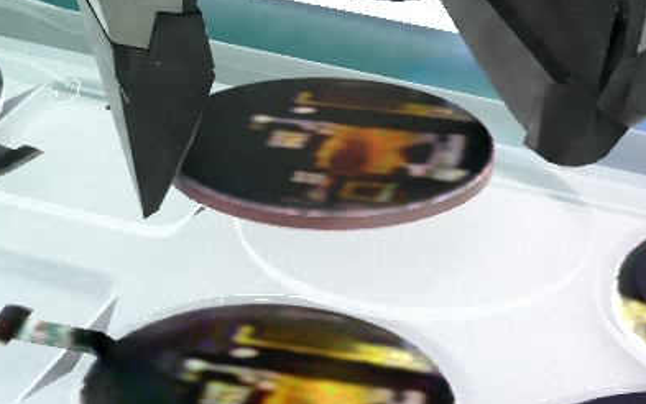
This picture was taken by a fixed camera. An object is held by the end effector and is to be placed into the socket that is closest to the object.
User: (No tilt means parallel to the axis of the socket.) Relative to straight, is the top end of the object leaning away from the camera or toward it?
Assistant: It leans 3.2 degrees away from the camera.

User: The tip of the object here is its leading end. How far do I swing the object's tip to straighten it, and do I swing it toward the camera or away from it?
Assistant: 3.2°, away from the camera

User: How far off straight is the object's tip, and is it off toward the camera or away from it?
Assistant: 3.2°, toward the camera

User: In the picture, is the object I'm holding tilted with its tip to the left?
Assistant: No

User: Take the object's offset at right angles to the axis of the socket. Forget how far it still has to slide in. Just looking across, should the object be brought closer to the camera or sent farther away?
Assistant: closer

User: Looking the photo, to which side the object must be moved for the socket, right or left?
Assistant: Right
